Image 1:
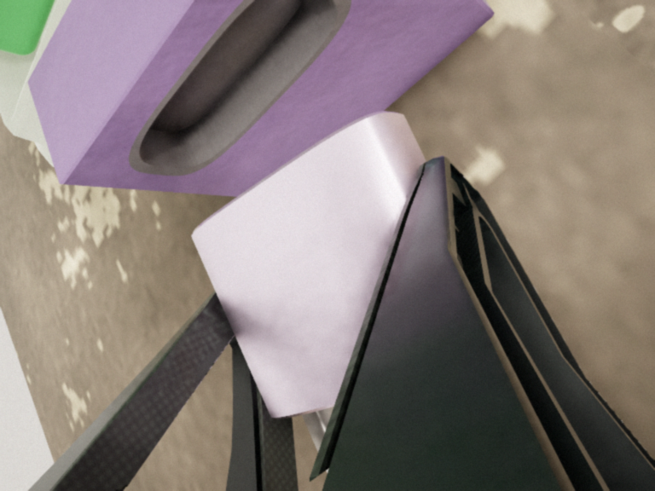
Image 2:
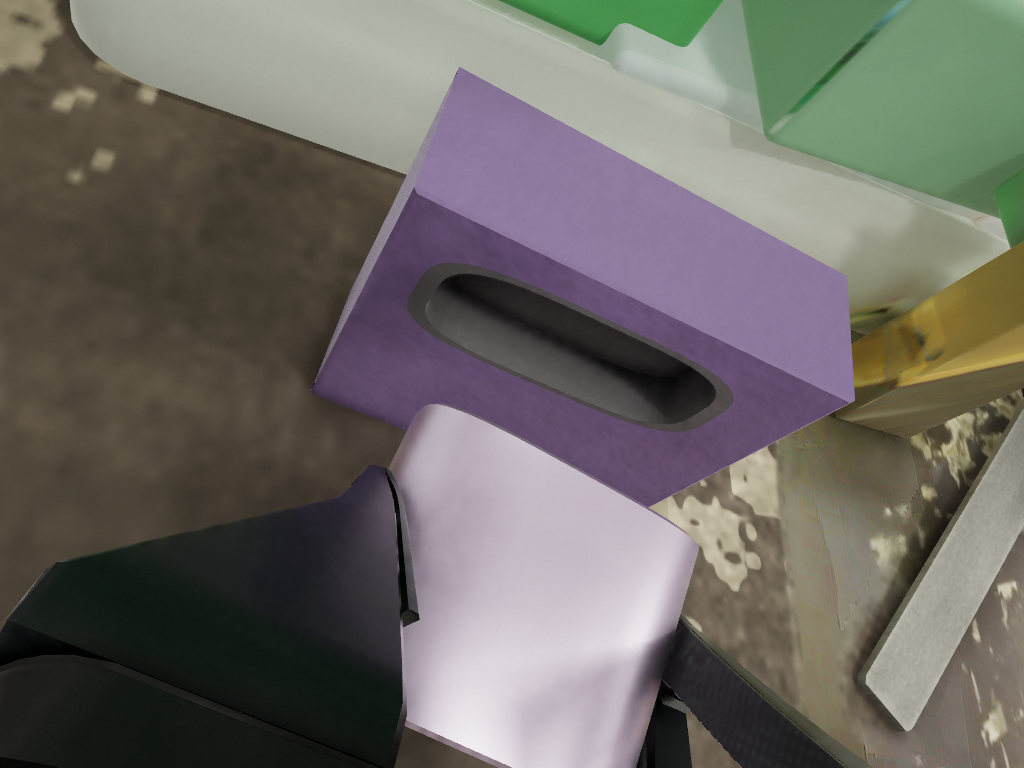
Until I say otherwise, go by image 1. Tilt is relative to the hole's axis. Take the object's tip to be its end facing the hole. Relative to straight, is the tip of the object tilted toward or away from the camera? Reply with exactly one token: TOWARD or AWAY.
TOWARD
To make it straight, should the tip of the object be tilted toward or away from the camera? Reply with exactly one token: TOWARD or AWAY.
AWAY
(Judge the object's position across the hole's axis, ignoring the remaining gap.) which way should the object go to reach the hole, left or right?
left
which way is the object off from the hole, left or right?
right
